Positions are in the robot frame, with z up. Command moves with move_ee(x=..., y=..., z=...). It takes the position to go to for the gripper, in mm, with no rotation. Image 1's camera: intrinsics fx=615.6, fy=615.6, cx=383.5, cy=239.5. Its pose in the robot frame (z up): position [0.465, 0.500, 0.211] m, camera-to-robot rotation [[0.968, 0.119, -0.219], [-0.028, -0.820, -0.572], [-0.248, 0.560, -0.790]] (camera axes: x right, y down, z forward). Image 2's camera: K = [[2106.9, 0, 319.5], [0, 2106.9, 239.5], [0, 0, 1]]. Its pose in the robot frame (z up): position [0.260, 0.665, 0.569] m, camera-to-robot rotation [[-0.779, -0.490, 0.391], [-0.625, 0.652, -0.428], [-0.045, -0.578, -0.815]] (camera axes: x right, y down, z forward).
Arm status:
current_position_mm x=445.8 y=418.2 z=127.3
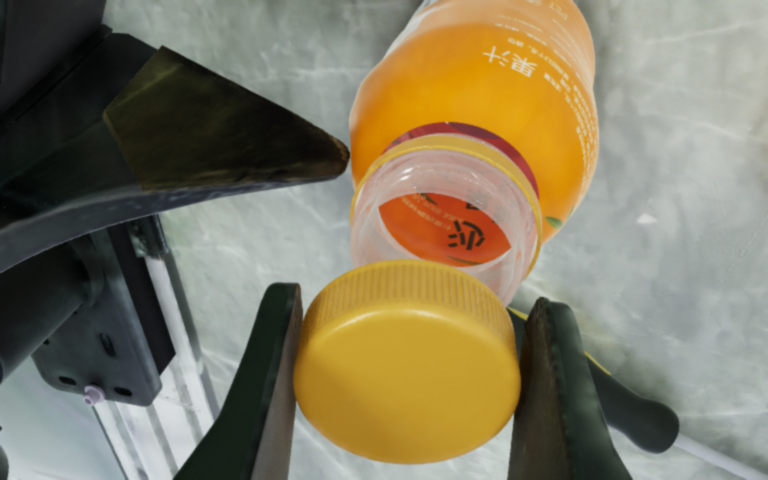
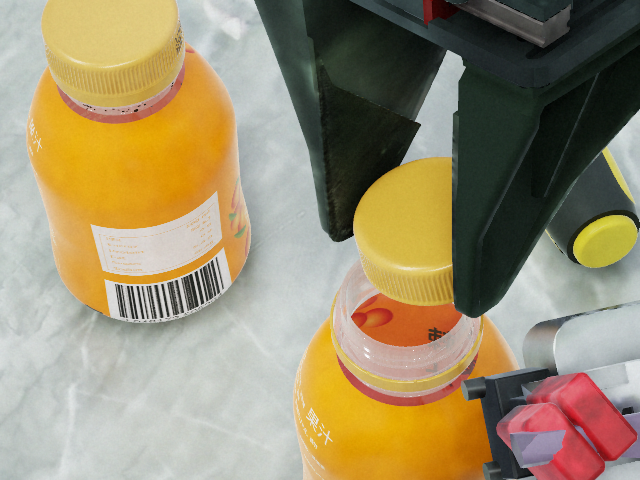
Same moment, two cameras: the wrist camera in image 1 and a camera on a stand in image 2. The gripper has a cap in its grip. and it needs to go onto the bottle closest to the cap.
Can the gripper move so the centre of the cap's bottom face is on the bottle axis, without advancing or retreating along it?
move_ee(x=448.3, y=428.8, z=127.3)
